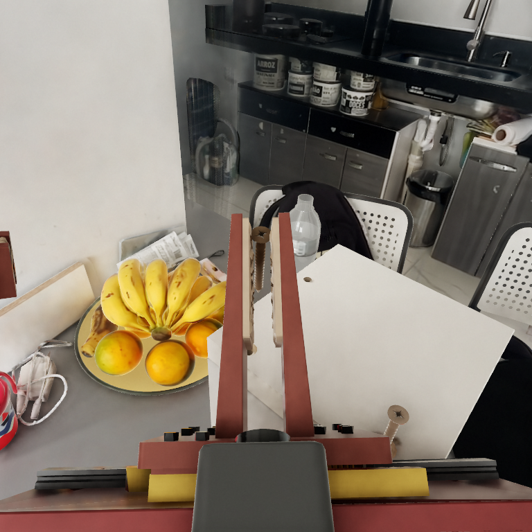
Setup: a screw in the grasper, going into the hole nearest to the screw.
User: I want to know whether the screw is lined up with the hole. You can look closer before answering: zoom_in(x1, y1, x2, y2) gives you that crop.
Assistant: zoom_in(130, 170, 340, 380)
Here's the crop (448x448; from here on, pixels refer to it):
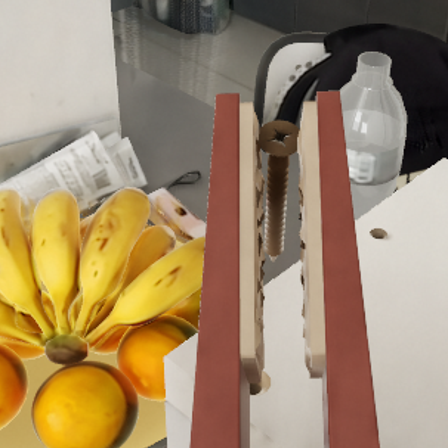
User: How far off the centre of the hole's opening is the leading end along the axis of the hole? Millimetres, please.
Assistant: 35 mm
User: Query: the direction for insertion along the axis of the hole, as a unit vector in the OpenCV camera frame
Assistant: [-0.05, 0.79, 0.61]
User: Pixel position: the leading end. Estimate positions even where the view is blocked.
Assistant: (272, 262)
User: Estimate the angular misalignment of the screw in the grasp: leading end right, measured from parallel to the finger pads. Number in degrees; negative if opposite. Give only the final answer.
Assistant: -4
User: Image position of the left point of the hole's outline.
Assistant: (238, 381)
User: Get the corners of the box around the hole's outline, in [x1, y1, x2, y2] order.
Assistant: [238, 370, 268, 393]
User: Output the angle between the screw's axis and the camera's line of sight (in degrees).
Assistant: 33°
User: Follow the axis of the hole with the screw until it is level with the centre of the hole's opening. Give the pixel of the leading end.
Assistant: (266, 383)
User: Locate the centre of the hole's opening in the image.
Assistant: (253, 382)
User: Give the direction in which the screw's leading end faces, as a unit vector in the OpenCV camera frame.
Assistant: [-0.05, 0.59, 0.80]
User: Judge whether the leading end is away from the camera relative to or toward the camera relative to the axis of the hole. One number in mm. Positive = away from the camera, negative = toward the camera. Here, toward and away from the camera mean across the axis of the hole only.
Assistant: 0
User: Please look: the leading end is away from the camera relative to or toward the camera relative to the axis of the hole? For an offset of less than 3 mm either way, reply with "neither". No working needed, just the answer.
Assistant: neither
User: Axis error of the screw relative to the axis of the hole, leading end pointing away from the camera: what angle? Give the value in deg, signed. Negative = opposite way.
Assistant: 16
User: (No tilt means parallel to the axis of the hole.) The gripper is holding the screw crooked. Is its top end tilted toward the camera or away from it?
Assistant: toward
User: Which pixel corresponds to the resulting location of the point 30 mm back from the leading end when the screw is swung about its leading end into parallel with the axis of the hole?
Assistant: (280, 130)
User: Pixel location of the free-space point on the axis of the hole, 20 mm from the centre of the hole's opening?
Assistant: (256, 316)
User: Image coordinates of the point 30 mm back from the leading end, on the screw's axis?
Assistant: (278, 163)
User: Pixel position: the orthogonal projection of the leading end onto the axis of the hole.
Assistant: (258, 260)
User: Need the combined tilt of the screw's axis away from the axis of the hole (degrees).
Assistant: 16°
